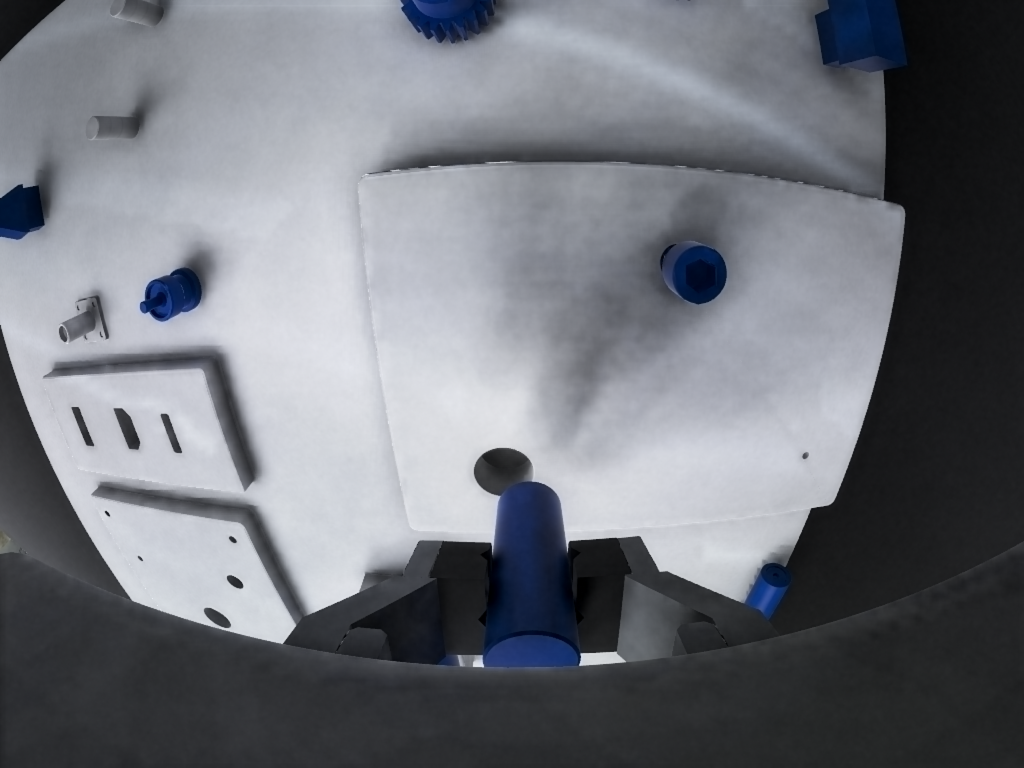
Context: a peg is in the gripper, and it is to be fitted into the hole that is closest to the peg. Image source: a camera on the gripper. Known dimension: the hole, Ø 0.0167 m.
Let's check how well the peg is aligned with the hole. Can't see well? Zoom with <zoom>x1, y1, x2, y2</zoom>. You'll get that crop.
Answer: <zoom>350, 378, 740, 768</zoom>
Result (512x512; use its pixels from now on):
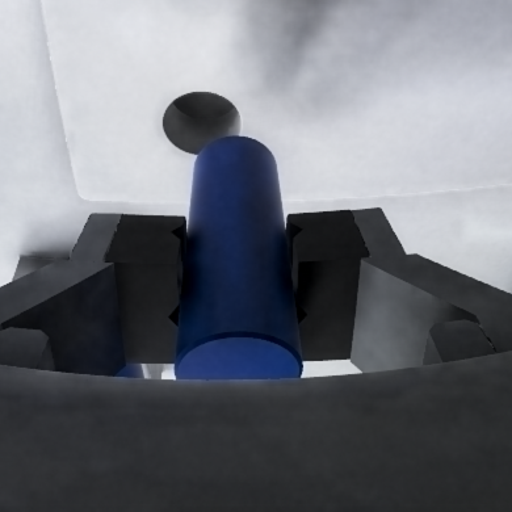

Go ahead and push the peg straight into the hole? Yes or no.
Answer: No. Swing the peg's back end 8° further from the camera, pivoting on its leading end. Shift the peg 7 mm to the left and 1 mm further from the camera. Then slide it straight in.
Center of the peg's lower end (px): (235, 170)
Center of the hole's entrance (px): (202, 124)
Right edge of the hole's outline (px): (241, 125)
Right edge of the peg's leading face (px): (277, 171)
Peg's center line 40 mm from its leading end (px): (237, 324)
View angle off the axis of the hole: 36°
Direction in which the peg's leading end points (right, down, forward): [0.02, -0.29, 0.96]
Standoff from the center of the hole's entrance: 16 mm
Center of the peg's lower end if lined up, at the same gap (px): (198, 173)
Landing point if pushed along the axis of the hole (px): (234, 121)
